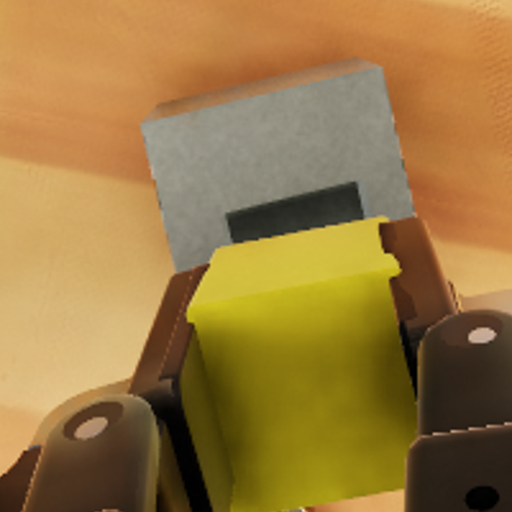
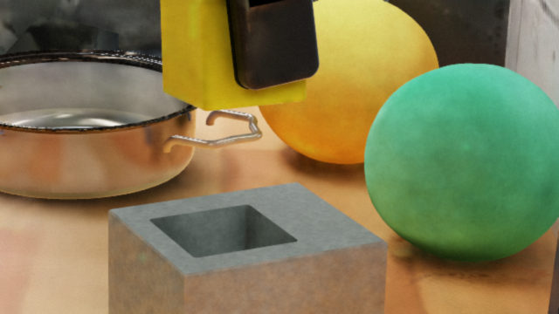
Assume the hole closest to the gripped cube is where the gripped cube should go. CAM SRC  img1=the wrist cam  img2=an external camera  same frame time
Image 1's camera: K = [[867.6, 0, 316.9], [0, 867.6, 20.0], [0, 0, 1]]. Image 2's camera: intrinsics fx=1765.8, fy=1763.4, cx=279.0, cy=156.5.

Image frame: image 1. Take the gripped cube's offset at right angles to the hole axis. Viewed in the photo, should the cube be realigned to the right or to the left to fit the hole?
Right
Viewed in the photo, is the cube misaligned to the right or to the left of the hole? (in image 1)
Left
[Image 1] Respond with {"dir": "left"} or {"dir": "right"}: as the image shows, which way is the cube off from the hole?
{"dir": "left"}
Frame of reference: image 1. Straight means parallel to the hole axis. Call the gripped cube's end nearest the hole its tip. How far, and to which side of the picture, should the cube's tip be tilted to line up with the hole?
6° to the left
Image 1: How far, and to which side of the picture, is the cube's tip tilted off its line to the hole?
6° to the right
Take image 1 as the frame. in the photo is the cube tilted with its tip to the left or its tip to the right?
right
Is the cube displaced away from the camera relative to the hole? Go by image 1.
No
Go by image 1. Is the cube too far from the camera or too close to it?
Too close to the camera, by 3.0 mm.
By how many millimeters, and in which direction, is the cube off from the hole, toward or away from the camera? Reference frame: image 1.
3.0 mm toward the camera
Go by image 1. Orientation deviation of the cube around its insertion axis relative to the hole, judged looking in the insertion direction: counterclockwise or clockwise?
clockwise
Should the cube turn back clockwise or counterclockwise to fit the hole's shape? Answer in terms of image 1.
counterclockwise
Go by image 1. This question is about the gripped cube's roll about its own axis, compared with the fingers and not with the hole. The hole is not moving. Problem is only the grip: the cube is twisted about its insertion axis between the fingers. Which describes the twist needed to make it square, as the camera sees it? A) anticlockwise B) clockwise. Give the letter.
A
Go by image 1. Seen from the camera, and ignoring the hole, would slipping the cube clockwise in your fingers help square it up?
No
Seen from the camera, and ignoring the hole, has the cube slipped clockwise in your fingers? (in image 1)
Yes
